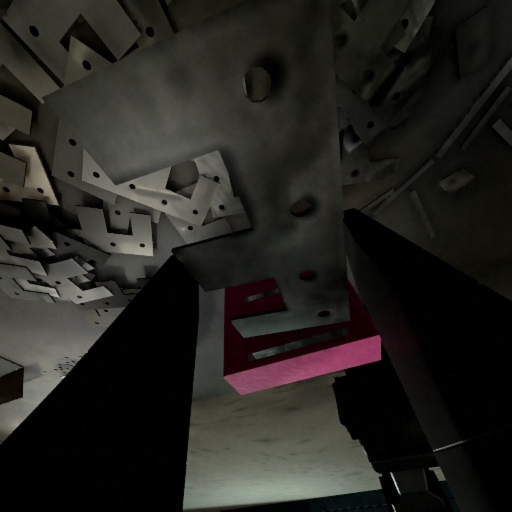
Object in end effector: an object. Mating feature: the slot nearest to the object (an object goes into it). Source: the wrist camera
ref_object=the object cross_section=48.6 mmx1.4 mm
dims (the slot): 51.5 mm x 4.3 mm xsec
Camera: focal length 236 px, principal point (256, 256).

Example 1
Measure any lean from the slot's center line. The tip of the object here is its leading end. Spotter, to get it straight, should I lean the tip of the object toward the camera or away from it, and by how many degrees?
Toward the camera, 7°
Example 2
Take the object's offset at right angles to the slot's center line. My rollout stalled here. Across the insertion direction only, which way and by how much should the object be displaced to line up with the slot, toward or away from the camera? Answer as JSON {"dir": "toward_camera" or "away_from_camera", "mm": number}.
{"dir": "away_from_camera", "mm": 7.7}
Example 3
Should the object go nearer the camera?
No
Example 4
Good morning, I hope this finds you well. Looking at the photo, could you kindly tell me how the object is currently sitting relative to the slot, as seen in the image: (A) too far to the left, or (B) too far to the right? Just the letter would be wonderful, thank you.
B
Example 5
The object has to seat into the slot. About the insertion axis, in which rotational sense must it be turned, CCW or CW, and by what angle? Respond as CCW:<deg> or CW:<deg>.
CCW:7
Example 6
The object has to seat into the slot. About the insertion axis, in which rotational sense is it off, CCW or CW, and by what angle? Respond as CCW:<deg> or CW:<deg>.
CW:7
